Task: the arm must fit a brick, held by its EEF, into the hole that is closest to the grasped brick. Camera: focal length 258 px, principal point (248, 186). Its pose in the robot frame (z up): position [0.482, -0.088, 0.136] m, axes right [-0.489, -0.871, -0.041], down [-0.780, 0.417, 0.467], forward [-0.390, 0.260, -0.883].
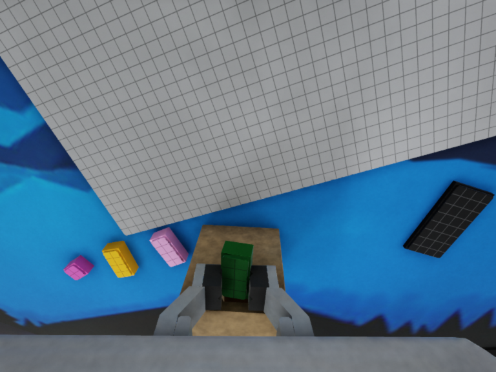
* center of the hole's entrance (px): (238, 291)
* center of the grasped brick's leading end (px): (235, 291)
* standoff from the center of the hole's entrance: 3.2 mm
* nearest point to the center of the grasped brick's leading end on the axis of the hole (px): (238, 287)
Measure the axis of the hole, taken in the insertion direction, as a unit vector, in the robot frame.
[-0.85, 0.52, 0.00]
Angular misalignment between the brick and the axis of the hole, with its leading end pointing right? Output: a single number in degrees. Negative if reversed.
-1
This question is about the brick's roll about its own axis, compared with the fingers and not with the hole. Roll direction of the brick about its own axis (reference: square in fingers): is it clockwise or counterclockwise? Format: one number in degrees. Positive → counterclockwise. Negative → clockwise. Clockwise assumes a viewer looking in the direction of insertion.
-11
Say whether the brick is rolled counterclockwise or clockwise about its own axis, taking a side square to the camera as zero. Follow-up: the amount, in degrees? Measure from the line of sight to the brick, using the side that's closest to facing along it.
10 degrees clockwise
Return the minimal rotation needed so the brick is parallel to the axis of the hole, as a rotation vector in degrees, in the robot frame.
[0, 0, 1]
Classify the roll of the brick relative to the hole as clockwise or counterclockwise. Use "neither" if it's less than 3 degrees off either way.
clockwise
